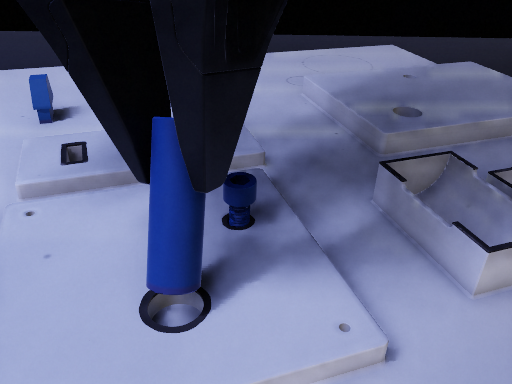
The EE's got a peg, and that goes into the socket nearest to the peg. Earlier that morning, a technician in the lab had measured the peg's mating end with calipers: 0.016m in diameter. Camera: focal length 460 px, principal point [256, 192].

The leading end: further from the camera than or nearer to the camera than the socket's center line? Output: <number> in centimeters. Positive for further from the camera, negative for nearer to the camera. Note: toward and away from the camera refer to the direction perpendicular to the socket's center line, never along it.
0.0
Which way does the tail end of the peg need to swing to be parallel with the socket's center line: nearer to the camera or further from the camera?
nearer
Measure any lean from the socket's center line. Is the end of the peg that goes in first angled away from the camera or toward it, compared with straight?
toward
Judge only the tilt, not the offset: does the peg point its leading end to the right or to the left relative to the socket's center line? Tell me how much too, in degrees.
left, 7.1 degrees
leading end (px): [173, 286]
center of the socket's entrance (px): [175, 305]
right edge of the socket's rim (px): [203, 301]
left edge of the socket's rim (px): [147, 309]
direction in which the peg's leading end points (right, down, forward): [-0.06, 0.99, 0.13]
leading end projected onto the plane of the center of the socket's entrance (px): [175, 305]
